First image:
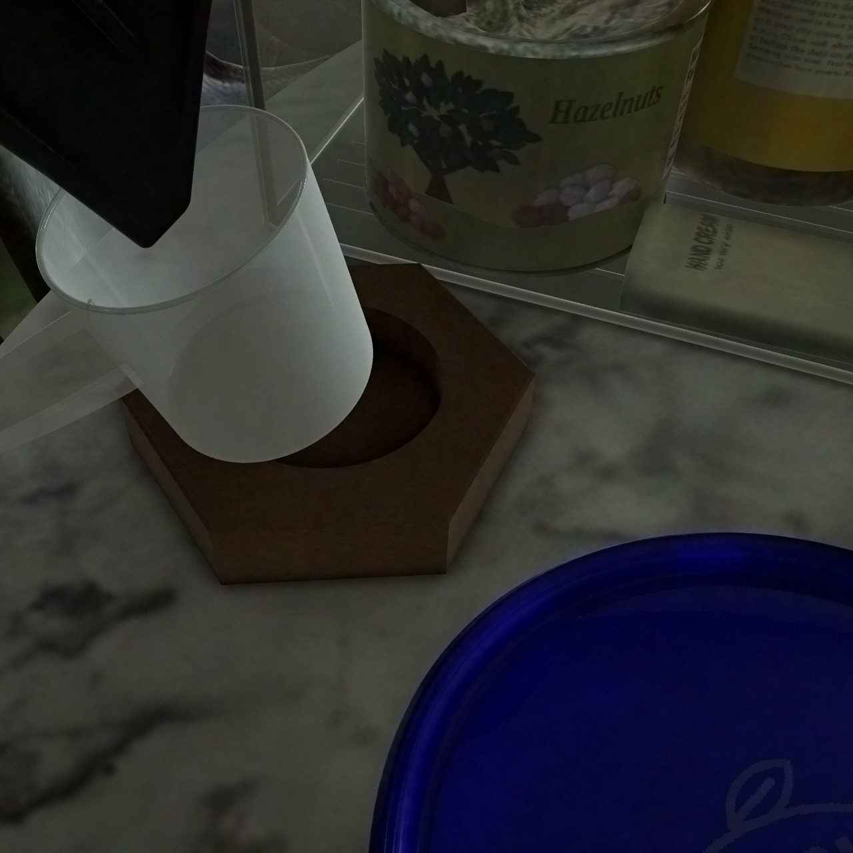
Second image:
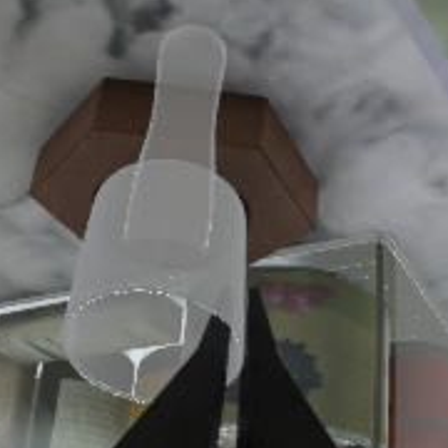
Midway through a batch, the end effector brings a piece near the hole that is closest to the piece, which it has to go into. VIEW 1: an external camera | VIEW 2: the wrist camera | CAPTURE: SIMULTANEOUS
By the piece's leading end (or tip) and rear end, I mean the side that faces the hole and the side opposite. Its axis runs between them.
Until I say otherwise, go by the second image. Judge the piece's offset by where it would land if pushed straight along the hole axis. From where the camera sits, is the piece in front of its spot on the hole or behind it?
in front
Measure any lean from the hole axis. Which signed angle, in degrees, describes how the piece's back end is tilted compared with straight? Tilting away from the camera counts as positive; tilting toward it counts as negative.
-15.6°
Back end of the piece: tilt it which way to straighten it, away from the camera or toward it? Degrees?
Away from the camera, 15.6°
